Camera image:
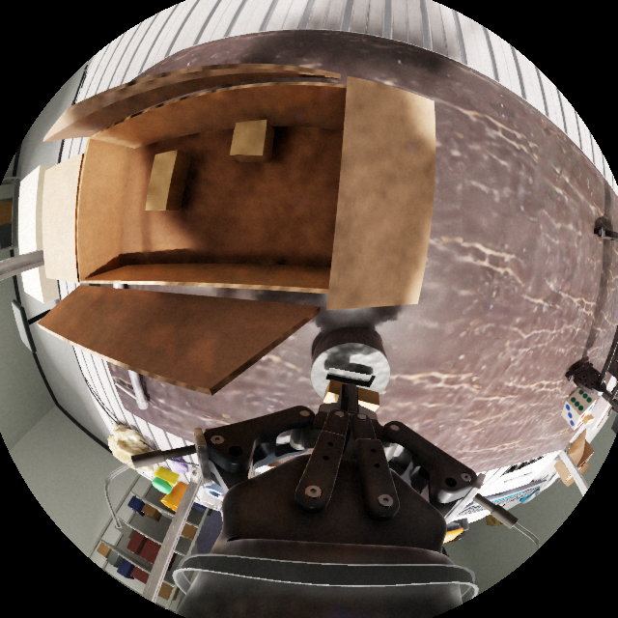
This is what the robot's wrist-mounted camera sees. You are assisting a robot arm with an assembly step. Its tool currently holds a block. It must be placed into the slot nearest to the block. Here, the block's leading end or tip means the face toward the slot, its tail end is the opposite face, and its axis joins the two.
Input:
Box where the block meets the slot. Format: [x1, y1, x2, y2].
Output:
[300, 330, 400, 430]
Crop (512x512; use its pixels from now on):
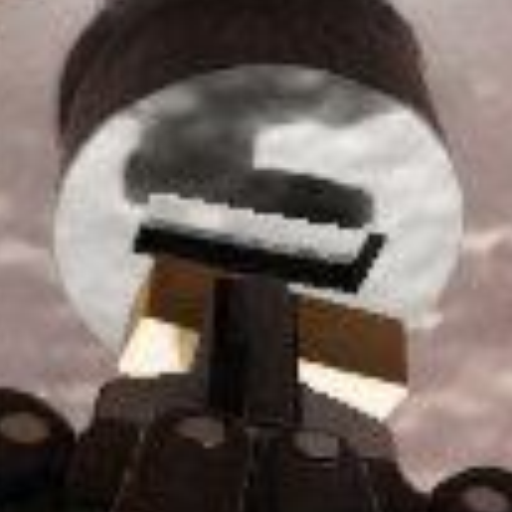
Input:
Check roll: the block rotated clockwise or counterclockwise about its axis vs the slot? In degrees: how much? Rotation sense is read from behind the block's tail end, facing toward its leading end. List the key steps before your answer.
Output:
Across its leading end, its midline runs from [143, 276] to [389, 346]
Matched to the slot, that would run from [141, 281] to [391, 341]
So it's rolled about 3° clockwise
Answer: clockwise, 3 deg
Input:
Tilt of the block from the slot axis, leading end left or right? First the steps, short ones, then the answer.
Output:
Leading end at [268, 313]
10 mm back along its center line: [264, 358]
If it were straight, that would be at [271, 355]
The difference has a component of 7.3 px left
At about 6.66 px/mm, that's 7.3 / 6.66 = 1.1 mm
Its tail end leans asin(1.1 / 10) = 6° that way, so its leading end points right
Answer: right
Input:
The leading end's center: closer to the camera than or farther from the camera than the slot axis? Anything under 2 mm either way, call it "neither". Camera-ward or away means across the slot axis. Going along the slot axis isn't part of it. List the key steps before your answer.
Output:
Leading end at [268, 313], slot at [259, 245]
Gap along the axis ≈ 23.1 mm
Pushed straight in, it lands at [261, 228]
Its miss has a component of 16.8 px closer to the camera
Scale that way ≈ 4.55 px/mm
Offset = 16.8 / 4.55 = 3.7 mm
Answer: closer
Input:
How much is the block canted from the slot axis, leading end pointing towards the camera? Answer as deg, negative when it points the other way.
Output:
4
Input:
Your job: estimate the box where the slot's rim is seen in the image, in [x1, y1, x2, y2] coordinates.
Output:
[130, 188, 388, 296]
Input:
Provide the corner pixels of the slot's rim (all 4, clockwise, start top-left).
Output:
[149, 188], [388, 235], [362, 296], [130, 252]
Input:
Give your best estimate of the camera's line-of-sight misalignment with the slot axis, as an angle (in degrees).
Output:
37 deg
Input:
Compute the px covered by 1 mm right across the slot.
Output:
5.7
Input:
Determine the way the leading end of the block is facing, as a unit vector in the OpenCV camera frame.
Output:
[0.21, -0.41, 0.89]
